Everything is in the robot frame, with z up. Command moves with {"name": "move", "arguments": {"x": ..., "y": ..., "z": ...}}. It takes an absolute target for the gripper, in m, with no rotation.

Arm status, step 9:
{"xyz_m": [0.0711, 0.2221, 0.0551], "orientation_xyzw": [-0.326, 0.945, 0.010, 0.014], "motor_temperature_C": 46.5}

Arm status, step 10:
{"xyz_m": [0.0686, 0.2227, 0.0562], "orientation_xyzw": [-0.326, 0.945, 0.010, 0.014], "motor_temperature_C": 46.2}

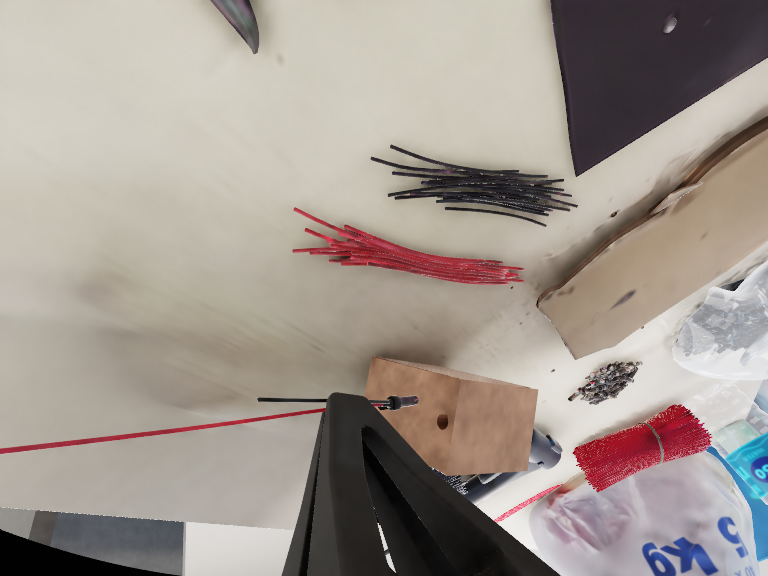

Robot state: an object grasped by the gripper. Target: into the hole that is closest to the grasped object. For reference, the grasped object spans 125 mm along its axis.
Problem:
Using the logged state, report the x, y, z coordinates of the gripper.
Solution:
[0.0686, 0.2227, 0.0562]
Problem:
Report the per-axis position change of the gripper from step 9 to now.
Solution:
[-0.0025, 0.0006, 0.0011]
